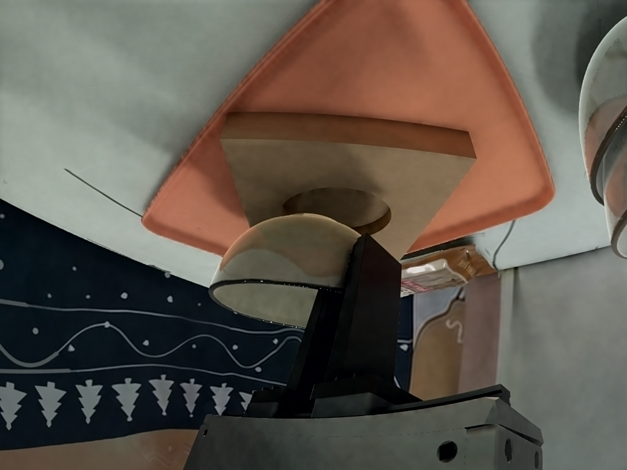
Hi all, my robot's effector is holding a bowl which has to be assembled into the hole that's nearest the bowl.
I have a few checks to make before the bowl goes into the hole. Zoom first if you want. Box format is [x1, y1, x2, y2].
[200, 140, 440, 380]
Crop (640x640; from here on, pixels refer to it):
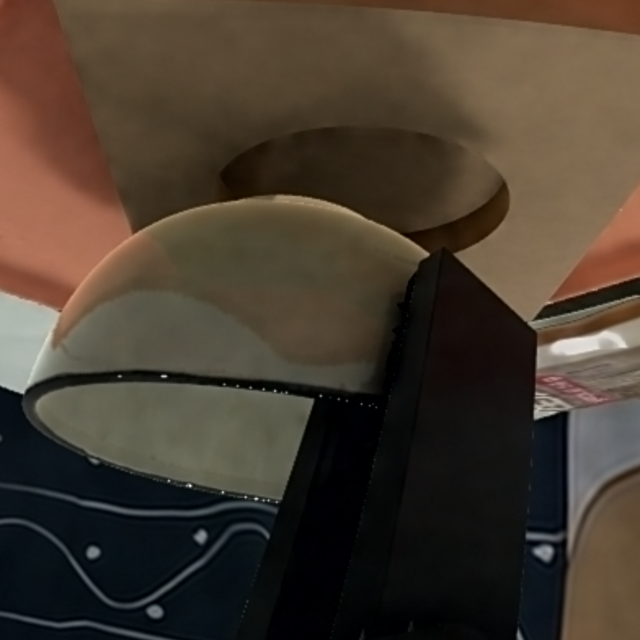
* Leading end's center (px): (296, 240)
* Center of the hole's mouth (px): (361, 207)
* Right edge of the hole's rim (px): (507, 214)
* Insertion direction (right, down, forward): [0.05, -0.91, 0.41]
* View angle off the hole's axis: 62°
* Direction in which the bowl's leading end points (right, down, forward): [0.11, -0.89, 0.45]
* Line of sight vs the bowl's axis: 62°
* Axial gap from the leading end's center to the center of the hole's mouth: 7.4 mm
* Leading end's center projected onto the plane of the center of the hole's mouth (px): (298, 215)
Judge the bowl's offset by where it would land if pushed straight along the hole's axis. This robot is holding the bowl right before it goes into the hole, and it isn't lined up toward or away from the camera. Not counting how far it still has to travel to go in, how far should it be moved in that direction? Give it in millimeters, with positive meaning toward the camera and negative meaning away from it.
+5.5 mm
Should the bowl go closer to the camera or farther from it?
Closer
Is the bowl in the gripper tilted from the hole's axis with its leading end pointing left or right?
Right
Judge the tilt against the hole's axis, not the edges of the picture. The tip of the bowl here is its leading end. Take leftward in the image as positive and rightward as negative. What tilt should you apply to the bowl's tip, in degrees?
4°
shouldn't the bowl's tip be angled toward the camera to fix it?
yes
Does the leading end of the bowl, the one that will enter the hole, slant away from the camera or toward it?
away
